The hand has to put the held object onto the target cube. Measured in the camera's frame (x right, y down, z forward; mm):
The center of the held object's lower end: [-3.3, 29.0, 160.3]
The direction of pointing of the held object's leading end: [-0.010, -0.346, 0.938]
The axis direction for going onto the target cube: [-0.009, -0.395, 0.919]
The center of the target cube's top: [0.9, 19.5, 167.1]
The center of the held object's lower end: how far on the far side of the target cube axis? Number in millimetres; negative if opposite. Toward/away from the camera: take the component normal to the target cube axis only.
6.1

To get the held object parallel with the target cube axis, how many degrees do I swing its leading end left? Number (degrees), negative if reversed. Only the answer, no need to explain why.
0

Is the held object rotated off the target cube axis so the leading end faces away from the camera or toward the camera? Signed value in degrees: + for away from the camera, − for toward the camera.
3

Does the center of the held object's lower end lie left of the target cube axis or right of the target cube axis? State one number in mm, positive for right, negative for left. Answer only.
-4.3
